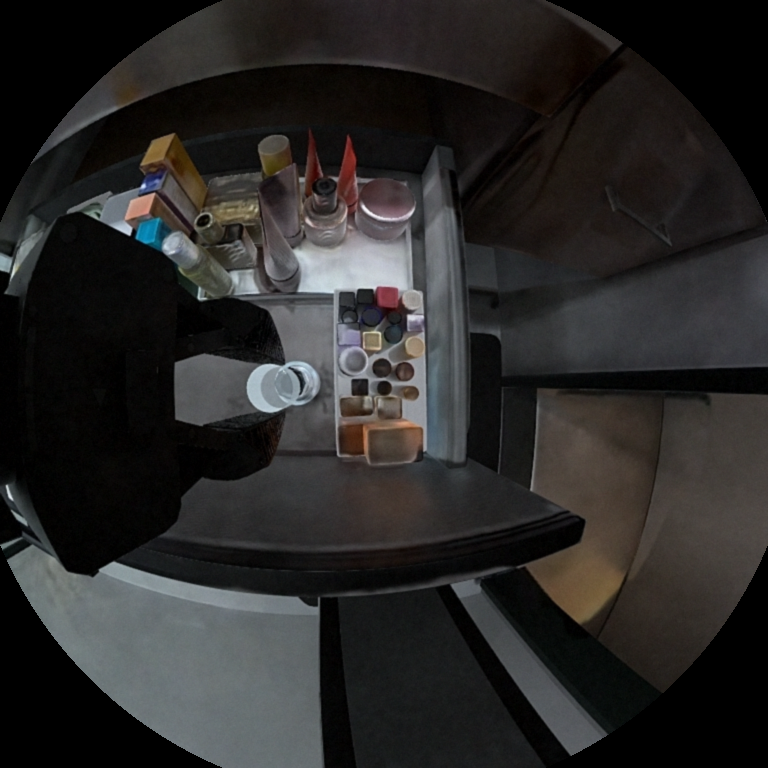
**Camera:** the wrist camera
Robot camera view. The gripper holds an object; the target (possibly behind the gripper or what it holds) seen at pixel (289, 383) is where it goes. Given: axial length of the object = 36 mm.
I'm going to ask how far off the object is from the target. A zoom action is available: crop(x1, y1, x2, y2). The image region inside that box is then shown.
crop(230, 320, 330, 420)
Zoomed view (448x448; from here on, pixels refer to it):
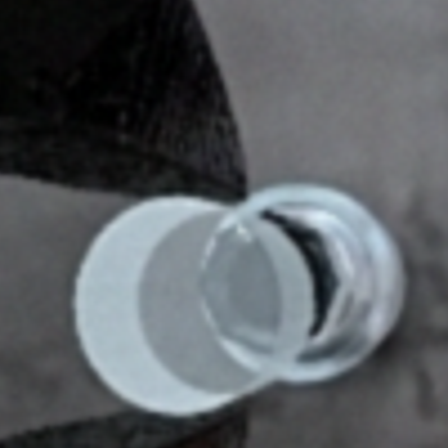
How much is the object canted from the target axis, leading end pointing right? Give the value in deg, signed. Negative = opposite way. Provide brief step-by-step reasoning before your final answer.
Leading end at (224, 302)
30 mm back along its center line: (184, 305)
If it were straight, that would be at (186, 305)
The difference has a component of 2.1 px left
At about 6.54 px/mm, that's 2.1 / 6.54 = 0.3 mm
Its tail end leans asin(0.3 / 30) = 1° that way, so its leading end points right
So: 1
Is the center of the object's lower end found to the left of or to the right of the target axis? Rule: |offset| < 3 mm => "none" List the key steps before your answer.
Leading end at (224, 302), target at (267, 283)
Gap along the axis ≈ 11.8 mm
Pushed straight on, it lands at (237, 301)
Its miss has a component of 30.9 px left
Scale that way ≈ 5.46 px/mm
Offset = 30.9 / 5.46 = 5.7 mm
So: left
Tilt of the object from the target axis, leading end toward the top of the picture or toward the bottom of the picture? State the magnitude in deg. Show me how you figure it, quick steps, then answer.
Leading end at (224, 302)
30 mm back along its center line: (184, 305)
If it were straight, that would be at (186, 305)
The difference has a component of 0.7 px toward the top of the picture
At about 6.87 px/mm, that's 0.7 / 6.87 = 0.1 mm
Its tail end leans asin(0.1 / 30) = 0° that way
So: 0°
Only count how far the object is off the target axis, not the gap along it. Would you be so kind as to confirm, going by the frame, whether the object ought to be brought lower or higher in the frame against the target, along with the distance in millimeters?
Higher, 3.1 mm
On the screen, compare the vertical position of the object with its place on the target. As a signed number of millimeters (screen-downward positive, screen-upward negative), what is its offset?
+3.1 mm
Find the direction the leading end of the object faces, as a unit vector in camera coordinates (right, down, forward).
[-0.16, 0.00, 0.99]
